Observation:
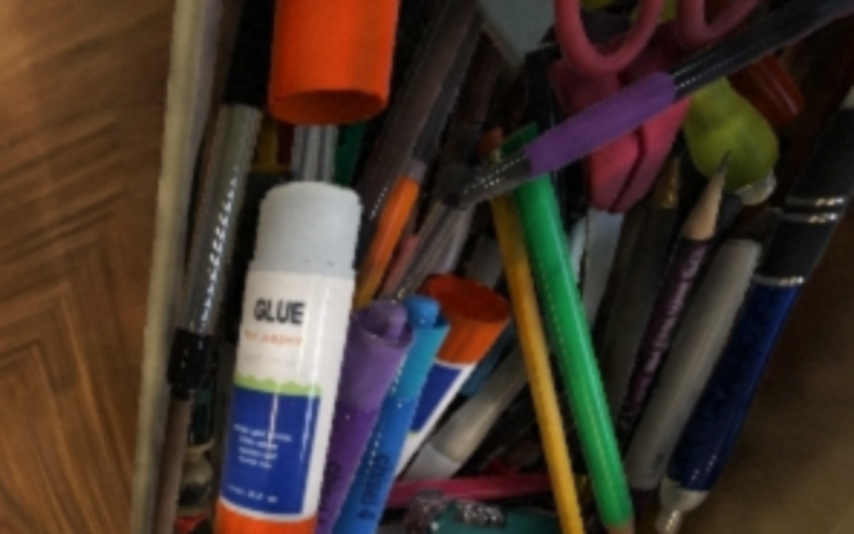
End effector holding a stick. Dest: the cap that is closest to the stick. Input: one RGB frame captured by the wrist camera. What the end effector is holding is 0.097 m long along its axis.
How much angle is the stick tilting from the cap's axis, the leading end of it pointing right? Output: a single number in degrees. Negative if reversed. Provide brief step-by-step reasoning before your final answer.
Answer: Leading end at (312, 192)
50 mm back along its center line: (286, 396)
If it were straight, that would be at (296, 396)
The difference has a component of 9.9 px left
At about 3.87 px/mm, that's 9.9 / 3.87 = 2.6 mm
Its rear end leans asin(2.6 / 50) = 3° that way, so its leading end points right
So: 3

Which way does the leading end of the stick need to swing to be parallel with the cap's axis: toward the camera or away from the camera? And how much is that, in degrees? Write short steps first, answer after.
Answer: If it were straight, the stick would be seen about 80° from end-on
It's seen about 77° from end-on
Its rear end leans 80 - 77 = 3° toward the camera, so its leading end points away from the camera
So: Toward, 3°

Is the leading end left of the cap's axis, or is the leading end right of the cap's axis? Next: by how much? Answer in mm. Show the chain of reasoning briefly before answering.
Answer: Leading end at (312, 192), cap at (326, 108)
Gap along the axis ≈ 19.0 mm
Pushed straight in, it lands at (319, 105)
Its miss has a component of 7.1 px left
Scale that way ≈ 4.33 px/mm
Offset = 7.1 / 4.33 = 1.6 mm
So: Left, 1.6 mm

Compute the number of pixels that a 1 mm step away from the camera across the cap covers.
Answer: 1.4

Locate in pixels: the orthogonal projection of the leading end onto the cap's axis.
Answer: (319, 194)

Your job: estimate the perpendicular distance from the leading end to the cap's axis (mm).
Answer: 3.0 mm
